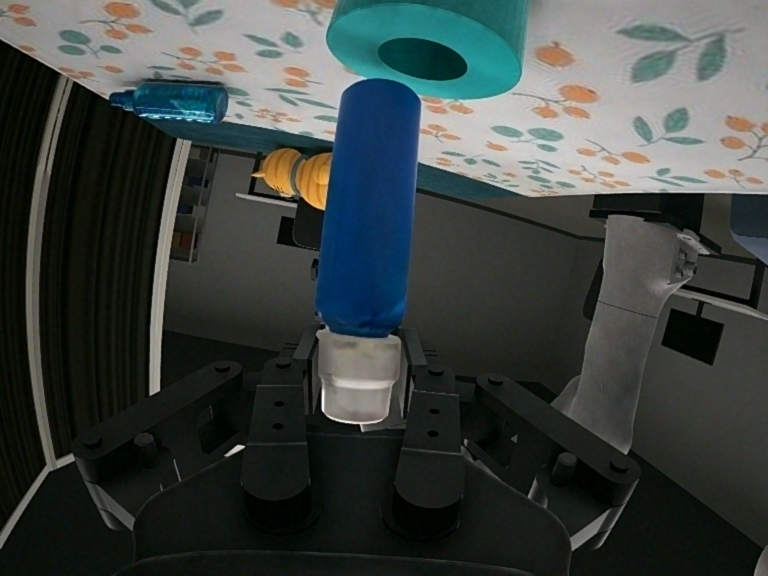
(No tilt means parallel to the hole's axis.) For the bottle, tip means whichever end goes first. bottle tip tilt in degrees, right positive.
-6
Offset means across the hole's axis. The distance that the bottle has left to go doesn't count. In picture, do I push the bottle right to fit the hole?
Yes
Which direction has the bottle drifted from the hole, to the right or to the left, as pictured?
It has drifted to the left.
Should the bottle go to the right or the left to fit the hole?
It should go to the right.
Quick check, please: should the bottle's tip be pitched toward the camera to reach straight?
Yes
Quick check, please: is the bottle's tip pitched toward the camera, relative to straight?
No
